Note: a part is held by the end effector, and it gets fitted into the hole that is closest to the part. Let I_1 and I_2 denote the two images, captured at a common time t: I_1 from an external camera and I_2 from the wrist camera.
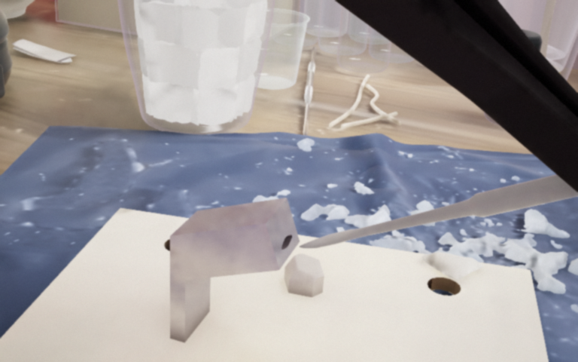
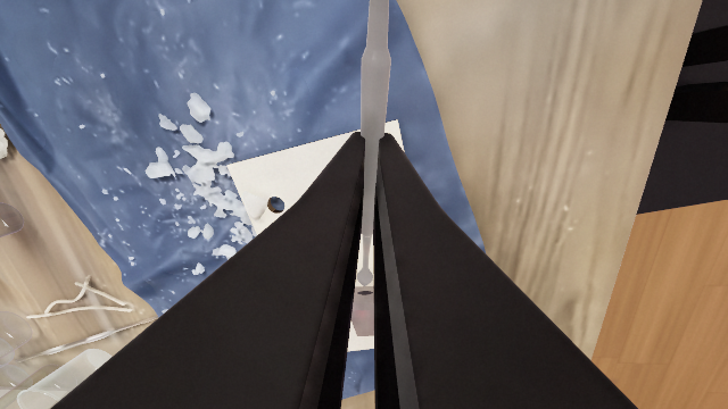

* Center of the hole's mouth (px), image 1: (286, 241)
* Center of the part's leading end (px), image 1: (299, 246)
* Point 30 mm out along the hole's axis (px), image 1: (397, 228)
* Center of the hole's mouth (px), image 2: (365, 292)
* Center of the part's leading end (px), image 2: (364, 286)
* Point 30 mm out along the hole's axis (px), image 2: (355, 255)
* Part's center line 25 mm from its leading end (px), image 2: (365, 262)
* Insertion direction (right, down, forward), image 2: [0.14, 0.75, 0.64]
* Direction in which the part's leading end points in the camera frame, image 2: [-0.02, 0.64, 0.77]
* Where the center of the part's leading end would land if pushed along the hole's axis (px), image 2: (365, 289)
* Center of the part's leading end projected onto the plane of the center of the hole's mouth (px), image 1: (288, 247)
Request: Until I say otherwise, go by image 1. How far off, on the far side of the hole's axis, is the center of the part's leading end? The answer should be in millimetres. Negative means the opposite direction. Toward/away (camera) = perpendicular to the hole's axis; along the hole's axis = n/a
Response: 1
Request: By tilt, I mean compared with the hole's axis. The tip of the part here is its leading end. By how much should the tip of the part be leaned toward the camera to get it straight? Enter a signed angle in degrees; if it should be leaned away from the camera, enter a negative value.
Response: 12.7°
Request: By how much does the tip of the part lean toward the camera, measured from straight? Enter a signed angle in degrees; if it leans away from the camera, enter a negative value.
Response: -12.7°
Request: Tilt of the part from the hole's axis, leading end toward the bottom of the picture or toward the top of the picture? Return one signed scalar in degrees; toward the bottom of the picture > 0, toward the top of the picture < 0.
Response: 4.6
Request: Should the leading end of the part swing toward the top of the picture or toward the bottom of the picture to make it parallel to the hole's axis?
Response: Up
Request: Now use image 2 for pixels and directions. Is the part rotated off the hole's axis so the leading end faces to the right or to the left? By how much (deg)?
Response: 6.8° left
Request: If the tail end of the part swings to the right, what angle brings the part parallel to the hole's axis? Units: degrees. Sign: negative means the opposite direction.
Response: -6.8
